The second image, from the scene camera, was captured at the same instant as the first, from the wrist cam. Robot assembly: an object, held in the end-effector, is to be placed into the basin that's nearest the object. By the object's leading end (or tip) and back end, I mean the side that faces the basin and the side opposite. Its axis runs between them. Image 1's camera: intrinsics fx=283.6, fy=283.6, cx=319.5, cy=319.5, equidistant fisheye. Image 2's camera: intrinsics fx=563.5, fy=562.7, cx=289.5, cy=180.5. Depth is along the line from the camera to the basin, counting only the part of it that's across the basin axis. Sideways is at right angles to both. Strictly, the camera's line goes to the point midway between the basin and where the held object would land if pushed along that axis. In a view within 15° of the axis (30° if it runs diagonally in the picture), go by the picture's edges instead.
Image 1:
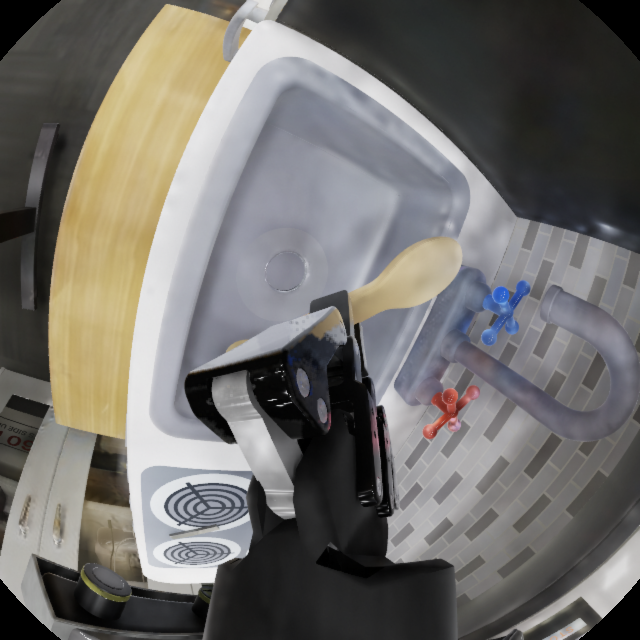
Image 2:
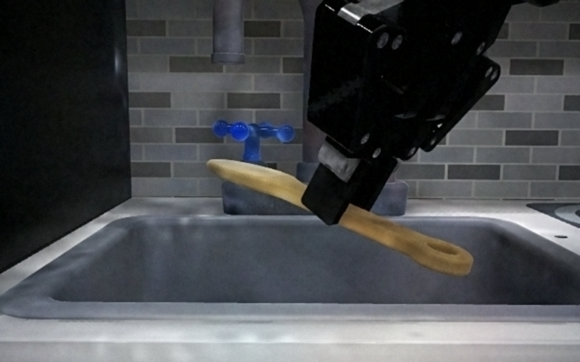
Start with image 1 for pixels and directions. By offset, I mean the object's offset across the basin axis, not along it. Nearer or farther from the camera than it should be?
farther
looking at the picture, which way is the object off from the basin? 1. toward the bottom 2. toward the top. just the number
2
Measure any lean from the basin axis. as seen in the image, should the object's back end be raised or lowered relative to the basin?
it should be raised.
